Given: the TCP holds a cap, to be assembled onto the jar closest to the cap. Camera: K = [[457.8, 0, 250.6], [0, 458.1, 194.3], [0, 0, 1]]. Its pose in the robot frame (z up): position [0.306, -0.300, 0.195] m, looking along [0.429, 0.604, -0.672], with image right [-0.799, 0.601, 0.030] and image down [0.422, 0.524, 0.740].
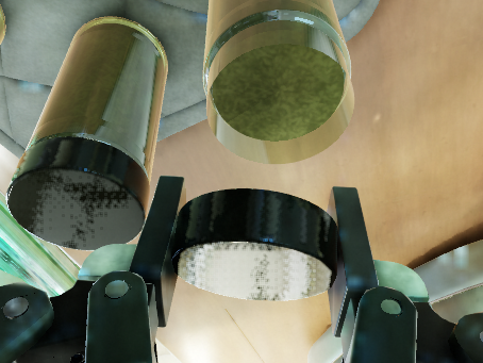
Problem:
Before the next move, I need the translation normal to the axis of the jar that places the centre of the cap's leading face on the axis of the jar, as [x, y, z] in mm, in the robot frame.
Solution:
[-19.9, -15.1, 0.0]
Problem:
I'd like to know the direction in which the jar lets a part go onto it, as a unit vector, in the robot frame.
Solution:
[0.00, 0.00, -1.00]
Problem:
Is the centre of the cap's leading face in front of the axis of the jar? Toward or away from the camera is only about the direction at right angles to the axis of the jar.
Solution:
No
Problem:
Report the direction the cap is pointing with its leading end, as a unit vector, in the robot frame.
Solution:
[-0.22, -0.09, -0.97]
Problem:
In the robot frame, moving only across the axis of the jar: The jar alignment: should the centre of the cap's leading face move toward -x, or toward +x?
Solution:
-x
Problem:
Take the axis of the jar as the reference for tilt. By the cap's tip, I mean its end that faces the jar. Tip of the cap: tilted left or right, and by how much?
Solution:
Right by 8°
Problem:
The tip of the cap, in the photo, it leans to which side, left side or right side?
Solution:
right
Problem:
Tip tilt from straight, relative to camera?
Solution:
12° toward the camera.
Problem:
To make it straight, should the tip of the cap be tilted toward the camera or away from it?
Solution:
The tip should be tilted 12° away from the camera.
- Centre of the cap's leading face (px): (257, 228)
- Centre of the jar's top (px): (278, 91)
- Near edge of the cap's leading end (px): (248, 187)
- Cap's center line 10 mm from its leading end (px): (253, 262)
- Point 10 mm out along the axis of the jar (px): (280, 113)
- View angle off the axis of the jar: 35 degrees
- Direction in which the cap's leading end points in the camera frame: [0.10, -0.86, 0.50]
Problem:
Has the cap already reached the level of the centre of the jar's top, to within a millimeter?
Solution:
No
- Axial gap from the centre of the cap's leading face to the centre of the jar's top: 30.1 mm
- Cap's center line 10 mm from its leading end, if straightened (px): (258, 258)
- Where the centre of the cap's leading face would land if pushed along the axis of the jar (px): (253, 154)
